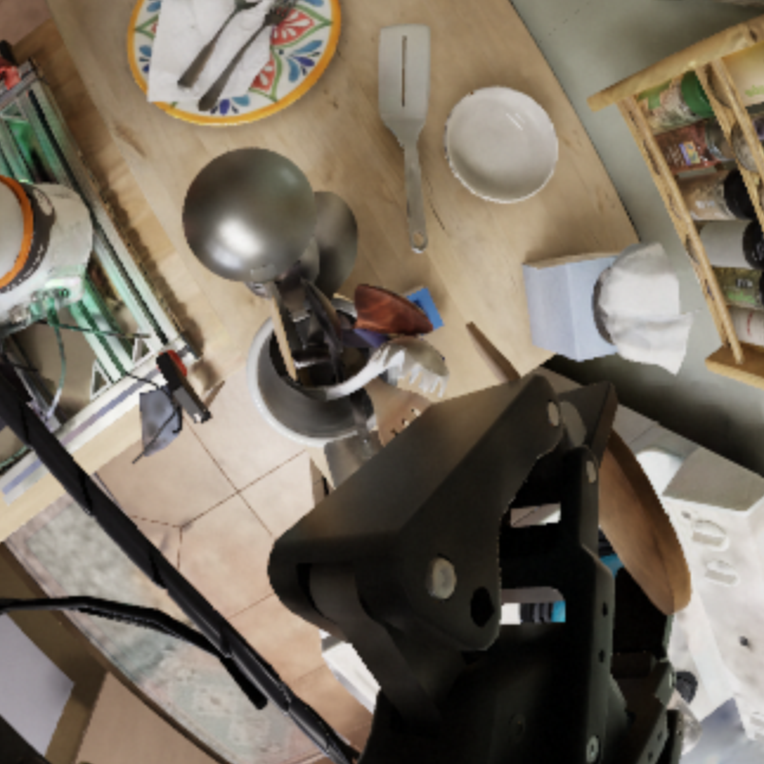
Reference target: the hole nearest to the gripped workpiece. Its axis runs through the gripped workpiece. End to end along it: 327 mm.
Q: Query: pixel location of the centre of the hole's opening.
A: [421, 311]

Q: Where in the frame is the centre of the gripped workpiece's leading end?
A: [474, 336]

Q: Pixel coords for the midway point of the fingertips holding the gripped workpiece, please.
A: [622, 482]

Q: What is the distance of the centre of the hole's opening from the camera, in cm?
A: 65.7 cm

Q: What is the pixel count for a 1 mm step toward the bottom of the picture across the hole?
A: 0.8

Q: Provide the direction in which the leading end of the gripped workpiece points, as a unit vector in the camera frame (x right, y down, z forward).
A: [-0.10, -0.25, 0.96]

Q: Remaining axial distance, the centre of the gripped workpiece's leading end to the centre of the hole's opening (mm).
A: Hard to tell when looking along the axis: about 176 to 243 mm. A look from the side would settle it.

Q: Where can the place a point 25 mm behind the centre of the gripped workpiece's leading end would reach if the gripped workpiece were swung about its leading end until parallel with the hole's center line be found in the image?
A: [484, 341]

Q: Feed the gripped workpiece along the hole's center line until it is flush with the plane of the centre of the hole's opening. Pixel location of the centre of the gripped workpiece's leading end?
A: [420, 310]

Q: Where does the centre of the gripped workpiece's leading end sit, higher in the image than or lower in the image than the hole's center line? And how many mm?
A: Unclear from this view: somewhere between 6 mm higher and 7 mm lower. I'd look again from closer, or from another side.

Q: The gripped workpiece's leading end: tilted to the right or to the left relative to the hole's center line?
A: right

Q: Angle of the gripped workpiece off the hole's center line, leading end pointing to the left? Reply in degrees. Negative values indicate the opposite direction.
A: -7.3

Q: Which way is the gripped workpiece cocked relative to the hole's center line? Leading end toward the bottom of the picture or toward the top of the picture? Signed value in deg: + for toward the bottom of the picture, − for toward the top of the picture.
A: -2.5
